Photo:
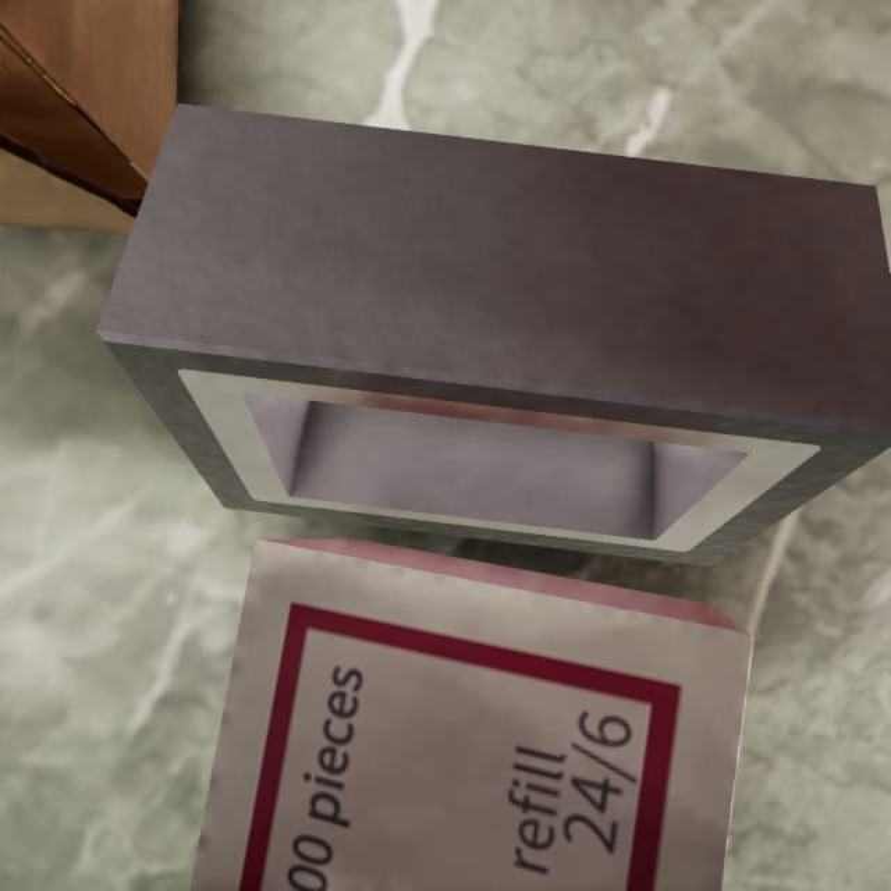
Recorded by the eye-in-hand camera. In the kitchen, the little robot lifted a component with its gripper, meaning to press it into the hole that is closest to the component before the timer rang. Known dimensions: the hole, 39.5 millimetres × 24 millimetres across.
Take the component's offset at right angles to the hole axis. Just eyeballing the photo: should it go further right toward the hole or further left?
It should go further left.
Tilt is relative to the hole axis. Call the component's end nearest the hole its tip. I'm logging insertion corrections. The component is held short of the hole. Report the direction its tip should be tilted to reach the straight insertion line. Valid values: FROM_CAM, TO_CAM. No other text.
FROM_CAM
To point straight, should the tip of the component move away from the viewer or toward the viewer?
away
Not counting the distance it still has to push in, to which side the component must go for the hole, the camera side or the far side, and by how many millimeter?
To the camera side, 2 mm.
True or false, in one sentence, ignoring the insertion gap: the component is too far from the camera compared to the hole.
True, it is too far from the camera.
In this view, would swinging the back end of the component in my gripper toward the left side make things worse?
Yes
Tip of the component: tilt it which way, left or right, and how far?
4.0° to the left
